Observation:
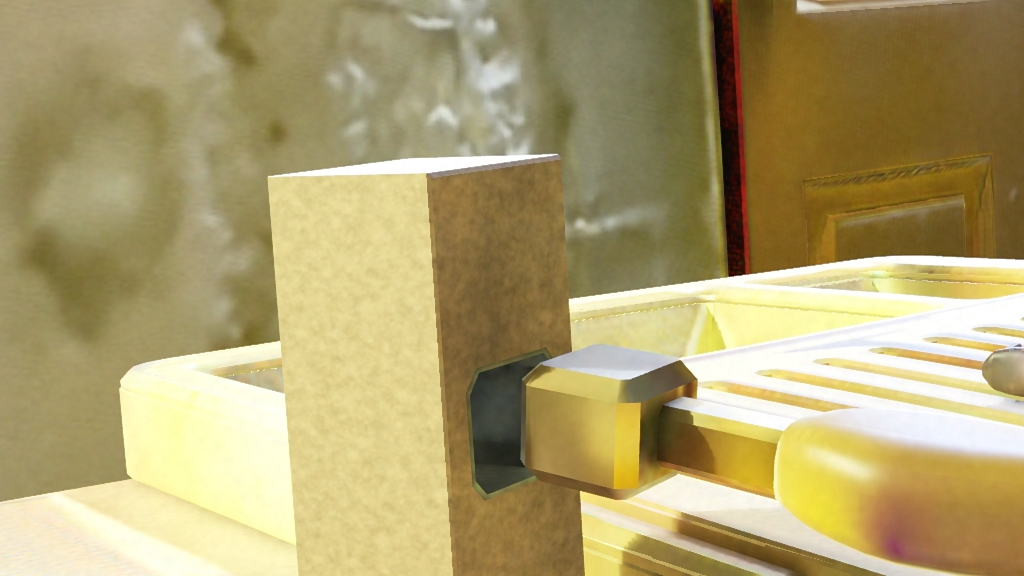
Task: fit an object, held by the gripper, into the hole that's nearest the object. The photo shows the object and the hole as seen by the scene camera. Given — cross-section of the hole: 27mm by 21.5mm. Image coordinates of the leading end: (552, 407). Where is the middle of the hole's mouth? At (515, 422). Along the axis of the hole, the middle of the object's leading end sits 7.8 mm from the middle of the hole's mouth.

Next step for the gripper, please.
Tilt the object's tail end 6 degrees up in the image, pivoting on its leading end. Shift the object 3 mm down in the image and 1 mm away from the camera. Then guide it straight in.

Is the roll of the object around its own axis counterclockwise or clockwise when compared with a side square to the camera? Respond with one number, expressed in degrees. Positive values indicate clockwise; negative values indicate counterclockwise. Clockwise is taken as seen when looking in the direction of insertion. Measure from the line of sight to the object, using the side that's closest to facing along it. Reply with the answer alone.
-18
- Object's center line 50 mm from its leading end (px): (817, 457)
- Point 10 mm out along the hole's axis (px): (563, 425)
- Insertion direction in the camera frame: [-0.83, -0.02, 0.55]
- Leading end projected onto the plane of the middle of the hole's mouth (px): (514, 405)
